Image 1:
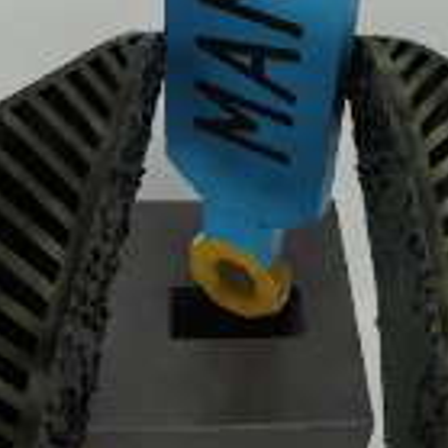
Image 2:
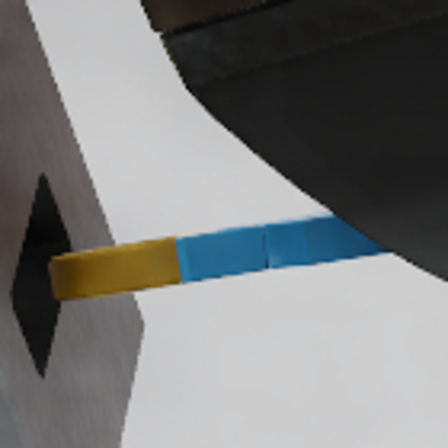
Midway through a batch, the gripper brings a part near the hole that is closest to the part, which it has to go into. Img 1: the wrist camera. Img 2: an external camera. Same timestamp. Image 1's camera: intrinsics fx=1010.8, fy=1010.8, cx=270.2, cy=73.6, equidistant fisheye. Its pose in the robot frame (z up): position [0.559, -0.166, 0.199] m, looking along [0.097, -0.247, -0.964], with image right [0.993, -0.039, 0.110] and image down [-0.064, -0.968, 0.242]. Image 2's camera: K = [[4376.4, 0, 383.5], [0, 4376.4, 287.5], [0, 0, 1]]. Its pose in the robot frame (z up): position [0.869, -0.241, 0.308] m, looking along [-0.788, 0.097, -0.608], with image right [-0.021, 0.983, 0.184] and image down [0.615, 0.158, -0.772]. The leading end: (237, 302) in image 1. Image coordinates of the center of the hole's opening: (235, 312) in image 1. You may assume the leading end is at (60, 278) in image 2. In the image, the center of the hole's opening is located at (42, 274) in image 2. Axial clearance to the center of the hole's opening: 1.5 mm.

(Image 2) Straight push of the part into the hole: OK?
No. Roll the part 33° counterclockwise, as seen from its back end. Then guide it straight in.
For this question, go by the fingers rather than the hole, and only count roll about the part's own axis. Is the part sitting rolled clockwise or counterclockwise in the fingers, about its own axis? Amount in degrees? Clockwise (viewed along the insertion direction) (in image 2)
clockwise, 28°
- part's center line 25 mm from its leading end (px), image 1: (245, 179)
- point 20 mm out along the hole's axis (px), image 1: (241, 219)
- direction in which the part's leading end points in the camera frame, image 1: [-0.06, 0.78, 0.63]
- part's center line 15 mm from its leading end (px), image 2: (223, 252)
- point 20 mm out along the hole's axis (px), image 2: (259, 238)
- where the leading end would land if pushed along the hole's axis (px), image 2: (43, 281)
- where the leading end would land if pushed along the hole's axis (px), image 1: (237, 309)
